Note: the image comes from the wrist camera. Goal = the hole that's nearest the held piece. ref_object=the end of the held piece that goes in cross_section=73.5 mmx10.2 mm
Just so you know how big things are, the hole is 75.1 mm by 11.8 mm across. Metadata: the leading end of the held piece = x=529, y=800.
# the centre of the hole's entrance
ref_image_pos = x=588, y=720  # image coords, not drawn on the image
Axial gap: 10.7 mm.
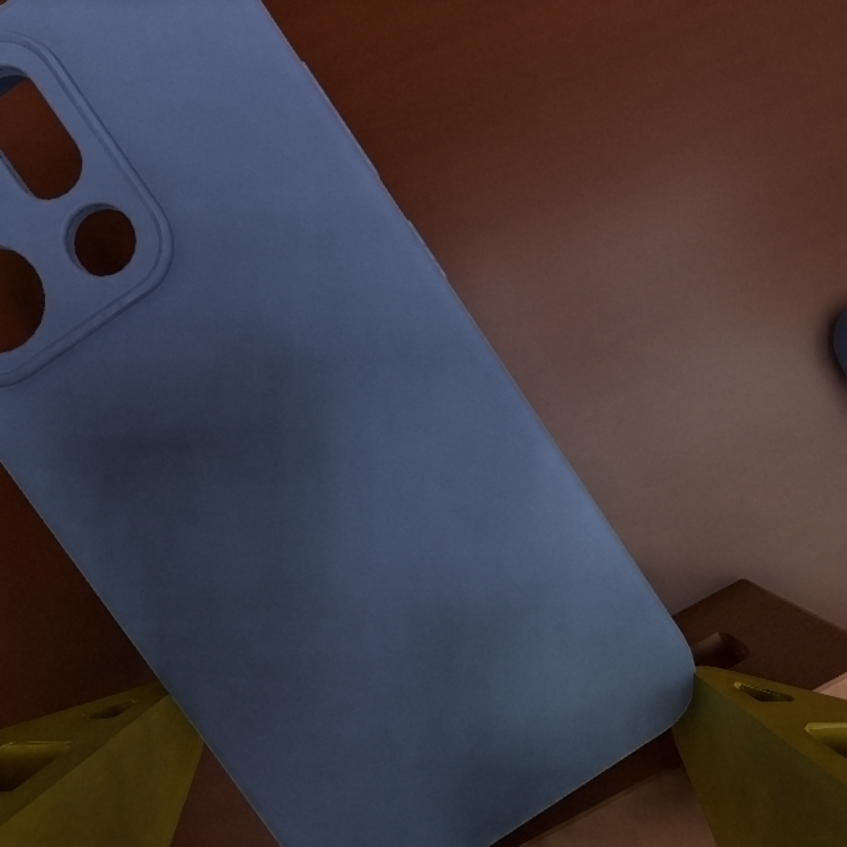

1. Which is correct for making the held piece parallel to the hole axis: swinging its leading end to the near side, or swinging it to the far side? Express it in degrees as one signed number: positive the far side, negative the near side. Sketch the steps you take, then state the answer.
Leading end at x=529, y=800
50 mm back along its center line: x=362, y=560
If it were straight, that would be at x=388, y=542
The difference has a component of 1.5 px to the near side
At about 1.42 px/mm, that's 1.5 / 1.42 = 1.1 mm
Its back end leans asin(1.1 / 50) = 1° that way, so its leading end points to the far side
So: -1

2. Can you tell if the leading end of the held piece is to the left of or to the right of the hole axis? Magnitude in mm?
17.2 mm left

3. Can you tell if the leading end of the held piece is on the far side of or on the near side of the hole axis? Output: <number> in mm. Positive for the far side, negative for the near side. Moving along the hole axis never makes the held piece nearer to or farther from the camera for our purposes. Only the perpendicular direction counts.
-24.3

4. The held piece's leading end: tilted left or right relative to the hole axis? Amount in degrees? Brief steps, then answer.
Leading end at x=529, y=800
50 mm back along its center line: x=362, y=560
If it were straight, that would be at x=388, y=542
The difference has a component of 31.5 px left
At about 6.08 px/mm, that's 31.5 / 6.08 = 5.2 mm
Its back end leans asin(5.2 / 50) = 6° that way, so its leading end points right
So: 6° right

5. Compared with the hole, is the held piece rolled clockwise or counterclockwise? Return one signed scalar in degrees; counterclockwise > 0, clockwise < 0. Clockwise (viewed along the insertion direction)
-1

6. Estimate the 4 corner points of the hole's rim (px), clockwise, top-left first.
x=437, y=781, x=723, y=629, x=756, y=653, x=439, y=822

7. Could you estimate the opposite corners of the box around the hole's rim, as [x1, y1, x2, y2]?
[437, 629, 756, 822]

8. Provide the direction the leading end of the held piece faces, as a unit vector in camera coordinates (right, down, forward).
[0.56, 0.83, 0.05]

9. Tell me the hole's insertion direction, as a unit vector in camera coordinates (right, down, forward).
[0.47, 0.88, 0.02]

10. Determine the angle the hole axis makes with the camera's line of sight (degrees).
55

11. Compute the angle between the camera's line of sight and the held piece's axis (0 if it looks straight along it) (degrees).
52
